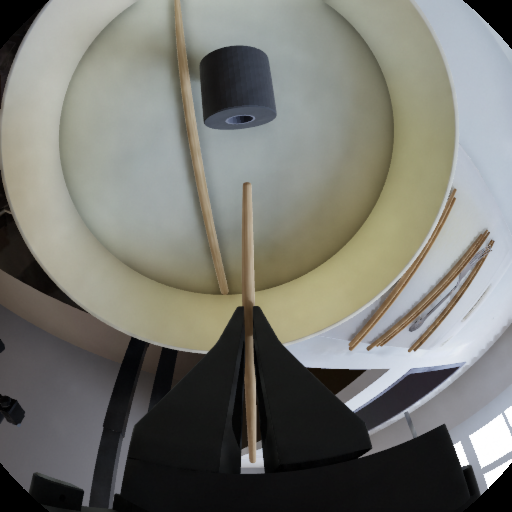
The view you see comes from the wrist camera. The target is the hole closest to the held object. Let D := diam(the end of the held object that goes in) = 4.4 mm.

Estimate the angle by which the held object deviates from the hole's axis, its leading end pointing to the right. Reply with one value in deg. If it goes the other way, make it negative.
6
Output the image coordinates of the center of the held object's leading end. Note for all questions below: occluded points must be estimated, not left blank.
(247, 182)
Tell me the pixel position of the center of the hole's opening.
(240, 119)
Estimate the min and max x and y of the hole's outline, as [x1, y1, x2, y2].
[227, 115, 253, 123]
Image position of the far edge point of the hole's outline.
(240, 123)
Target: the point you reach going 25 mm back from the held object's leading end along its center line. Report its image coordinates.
(247, 241)
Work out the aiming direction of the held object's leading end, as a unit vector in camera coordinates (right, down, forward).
[0.00, -0.96, -0.28]
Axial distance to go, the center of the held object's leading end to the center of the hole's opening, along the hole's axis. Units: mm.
27 mm
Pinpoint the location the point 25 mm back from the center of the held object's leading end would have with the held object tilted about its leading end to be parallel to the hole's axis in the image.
(253, 240)
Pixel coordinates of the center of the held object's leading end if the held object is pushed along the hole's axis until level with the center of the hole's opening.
(240, 121)
